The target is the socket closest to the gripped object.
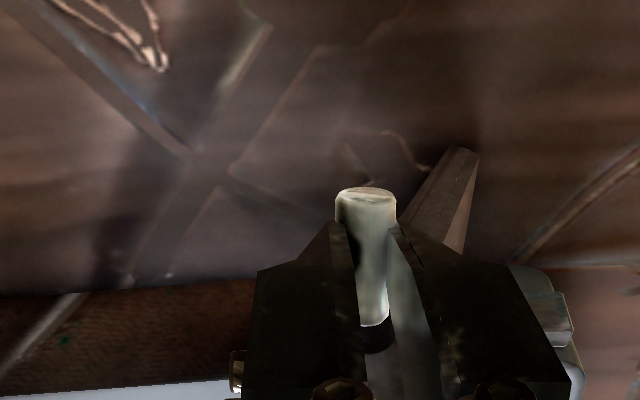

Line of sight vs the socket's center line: 36°
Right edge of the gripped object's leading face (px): (388, 317)

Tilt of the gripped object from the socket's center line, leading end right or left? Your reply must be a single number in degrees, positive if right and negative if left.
1

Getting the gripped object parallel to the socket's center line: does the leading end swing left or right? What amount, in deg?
Left, 1°
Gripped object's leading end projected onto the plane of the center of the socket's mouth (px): (362, 326)
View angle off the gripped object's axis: 64°

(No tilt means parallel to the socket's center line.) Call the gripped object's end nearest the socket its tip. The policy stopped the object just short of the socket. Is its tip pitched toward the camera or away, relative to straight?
Its tip is pitched toward the camera.
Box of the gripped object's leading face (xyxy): [337, 305, 388, 328]
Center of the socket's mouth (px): (366, 326)
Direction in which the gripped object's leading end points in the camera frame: [0.00, 0.95, 0.30]
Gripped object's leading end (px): (363, 316)
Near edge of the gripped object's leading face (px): (362, 328)
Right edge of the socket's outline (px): (398, 328)
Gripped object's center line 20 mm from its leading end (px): (365, 208)
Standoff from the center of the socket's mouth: 2.9 mm
